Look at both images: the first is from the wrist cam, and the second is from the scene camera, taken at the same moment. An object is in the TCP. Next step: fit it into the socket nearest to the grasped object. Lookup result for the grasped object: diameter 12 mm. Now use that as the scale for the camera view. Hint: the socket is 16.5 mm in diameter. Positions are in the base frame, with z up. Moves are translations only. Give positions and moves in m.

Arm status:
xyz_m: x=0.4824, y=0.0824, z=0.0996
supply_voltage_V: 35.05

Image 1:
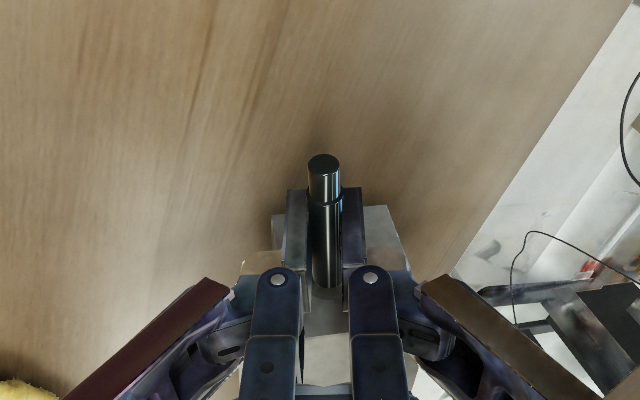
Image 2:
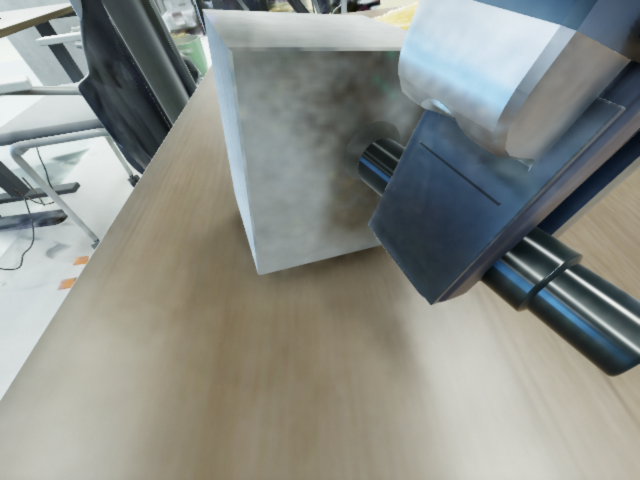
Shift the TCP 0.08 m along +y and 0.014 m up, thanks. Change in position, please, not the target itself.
x=0.0000, y=0.0800, z=0.0140
